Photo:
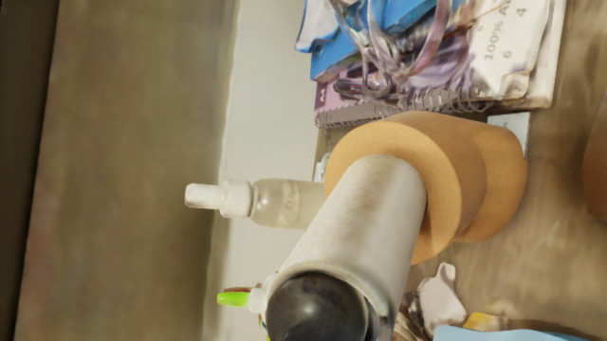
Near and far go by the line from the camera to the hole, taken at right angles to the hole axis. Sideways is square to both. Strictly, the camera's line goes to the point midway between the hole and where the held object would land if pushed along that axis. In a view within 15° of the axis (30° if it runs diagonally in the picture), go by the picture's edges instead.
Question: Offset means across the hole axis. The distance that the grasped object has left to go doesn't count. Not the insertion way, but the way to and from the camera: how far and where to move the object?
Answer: 3.4 mm farther from the camera
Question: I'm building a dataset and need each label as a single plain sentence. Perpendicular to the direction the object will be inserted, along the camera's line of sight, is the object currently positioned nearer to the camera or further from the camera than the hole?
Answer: It is positioned nearer to the camera.
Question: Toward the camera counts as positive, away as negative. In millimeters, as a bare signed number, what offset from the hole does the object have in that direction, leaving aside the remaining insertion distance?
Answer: 3.4
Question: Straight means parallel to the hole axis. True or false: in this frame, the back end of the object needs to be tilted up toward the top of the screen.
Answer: True
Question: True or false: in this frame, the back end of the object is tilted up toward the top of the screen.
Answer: False
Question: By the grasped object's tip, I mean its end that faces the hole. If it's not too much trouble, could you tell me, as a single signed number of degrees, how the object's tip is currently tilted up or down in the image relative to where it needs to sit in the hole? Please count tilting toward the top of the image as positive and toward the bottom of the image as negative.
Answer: +15.2°
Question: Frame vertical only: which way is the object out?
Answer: Toward the top
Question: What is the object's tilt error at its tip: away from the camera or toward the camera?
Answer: The tip is off by 9.5° away from the camera.
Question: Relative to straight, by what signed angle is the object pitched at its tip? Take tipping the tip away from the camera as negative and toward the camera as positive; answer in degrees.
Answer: -9.5°
